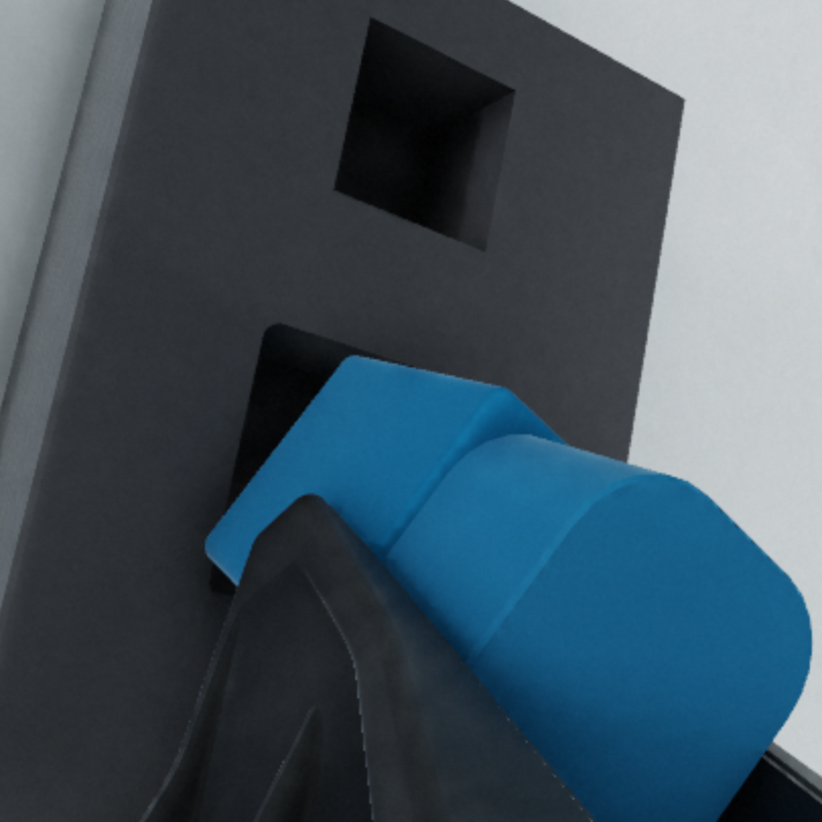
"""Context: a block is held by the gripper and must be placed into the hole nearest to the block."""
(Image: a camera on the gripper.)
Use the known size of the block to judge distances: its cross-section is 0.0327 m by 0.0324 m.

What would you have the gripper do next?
Tilt the block's tail end 11 degrees toward the top of the picture and 6 degrees to the far side, pivoting on its leading end. Roll it 23 degrees counterclockwise, as seen from its tail end. Shift the block 4.4 mm toward the top of the picture and 2.1 mm to the far side. Then push it straight in.
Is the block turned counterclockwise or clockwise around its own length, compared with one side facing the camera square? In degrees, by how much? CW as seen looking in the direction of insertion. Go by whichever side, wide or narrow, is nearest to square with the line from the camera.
clockwise, 8 degrees
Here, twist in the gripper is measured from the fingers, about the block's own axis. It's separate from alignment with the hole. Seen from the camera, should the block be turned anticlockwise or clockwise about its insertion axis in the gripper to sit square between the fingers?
Anticlockwise
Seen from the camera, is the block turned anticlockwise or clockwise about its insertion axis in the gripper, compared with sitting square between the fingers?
Clockwise
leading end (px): [365, 519]
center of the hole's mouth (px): [360, 487]
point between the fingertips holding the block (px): [413, 562]
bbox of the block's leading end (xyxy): [197, 348, 515, 680]
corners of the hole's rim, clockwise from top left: [266, 318], [491, 392], [445, 642], [205, 598]
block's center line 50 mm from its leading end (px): [586, 648]
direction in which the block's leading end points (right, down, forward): [-0.34, -0.14, 0.93]
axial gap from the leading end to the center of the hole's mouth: 5.7 mm
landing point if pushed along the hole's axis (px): [345, 517]
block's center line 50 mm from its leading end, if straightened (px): [646, 542]
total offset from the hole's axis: 4.9 mm
